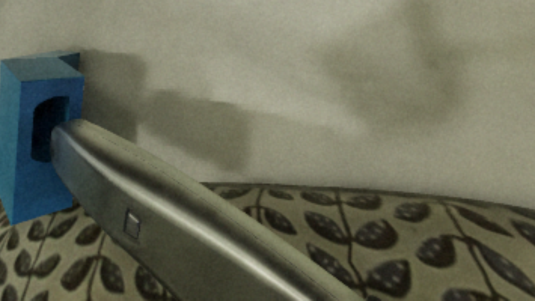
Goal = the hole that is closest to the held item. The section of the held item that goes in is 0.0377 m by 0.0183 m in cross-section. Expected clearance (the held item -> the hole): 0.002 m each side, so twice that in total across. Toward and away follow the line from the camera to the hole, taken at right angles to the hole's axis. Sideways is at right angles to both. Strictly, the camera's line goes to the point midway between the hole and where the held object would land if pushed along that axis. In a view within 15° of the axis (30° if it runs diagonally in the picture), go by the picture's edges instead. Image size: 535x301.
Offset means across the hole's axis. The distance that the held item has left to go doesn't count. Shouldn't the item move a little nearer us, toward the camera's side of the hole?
Yes
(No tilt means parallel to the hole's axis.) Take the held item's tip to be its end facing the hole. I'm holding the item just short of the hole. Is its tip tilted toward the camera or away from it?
Toward the camera.
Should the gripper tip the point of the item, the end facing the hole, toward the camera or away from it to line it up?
Away from it
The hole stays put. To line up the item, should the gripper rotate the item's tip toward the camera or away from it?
Rotate the tip 10° away from the camera.
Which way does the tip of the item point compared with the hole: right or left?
Left
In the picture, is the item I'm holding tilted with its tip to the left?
Yes
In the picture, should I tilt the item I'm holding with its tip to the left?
No
